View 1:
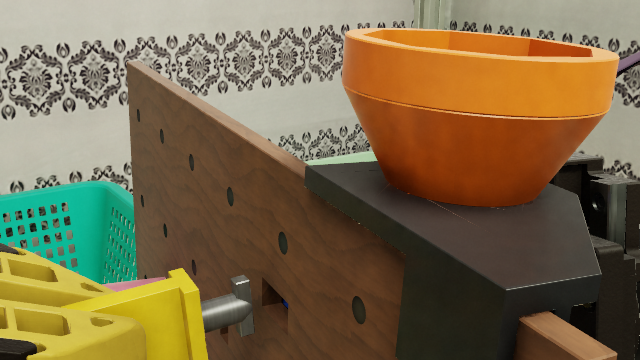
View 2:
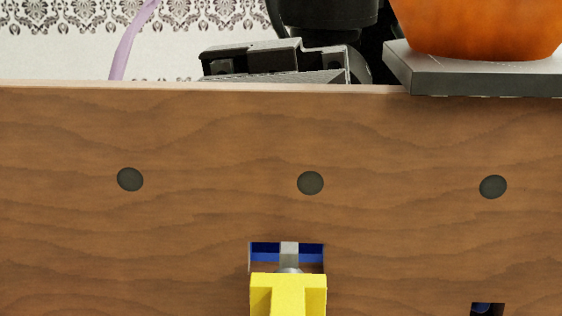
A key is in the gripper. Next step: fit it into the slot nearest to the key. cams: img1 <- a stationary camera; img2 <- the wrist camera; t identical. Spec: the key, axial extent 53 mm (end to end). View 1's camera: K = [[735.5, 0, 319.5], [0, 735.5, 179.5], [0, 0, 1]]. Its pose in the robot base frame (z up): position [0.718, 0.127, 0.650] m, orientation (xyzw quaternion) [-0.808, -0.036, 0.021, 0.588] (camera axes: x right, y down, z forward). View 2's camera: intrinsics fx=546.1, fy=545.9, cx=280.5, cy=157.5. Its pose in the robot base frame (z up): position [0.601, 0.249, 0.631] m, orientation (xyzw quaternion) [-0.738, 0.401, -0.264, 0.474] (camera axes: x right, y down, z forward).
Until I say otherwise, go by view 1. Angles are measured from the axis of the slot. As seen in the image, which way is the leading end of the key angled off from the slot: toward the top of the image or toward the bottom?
top
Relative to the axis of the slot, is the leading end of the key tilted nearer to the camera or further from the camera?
nearer
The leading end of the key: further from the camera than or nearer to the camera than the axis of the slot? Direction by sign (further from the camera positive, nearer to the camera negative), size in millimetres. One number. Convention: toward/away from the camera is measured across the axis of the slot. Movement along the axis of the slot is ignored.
-1.6
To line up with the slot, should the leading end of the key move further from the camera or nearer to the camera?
further
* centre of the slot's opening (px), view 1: (274, 305)
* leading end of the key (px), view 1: (250, 303)
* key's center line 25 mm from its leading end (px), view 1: (157, 330)
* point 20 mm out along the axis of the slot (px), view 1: (203, 319)
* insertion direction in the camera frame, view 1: [0.90, -0.11, 0.43]
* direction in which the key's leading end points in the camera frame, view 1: [0.89, -0.20, 0.40]
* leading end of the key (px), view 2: (288, 270)
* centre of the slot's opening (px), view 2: (286, 259)
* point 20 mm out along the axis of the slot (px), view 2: (284, 315)
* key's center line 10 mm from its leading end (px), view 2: (288, 302)
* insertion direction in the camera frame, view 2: [0.03, -0.39, 0.92]
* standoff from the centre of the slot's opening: 7.4 mm
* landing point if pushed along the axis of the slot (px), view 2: (289, 251)
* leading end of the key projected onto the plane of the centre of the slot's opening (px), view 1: (275, 299)
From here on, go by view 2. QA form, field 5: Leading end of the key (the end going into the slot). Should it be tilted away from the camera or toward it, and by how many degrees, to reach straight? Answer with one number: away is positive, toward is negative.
6°
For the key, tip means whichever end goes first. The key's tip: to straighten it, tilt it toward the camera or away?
Away, by 6°.
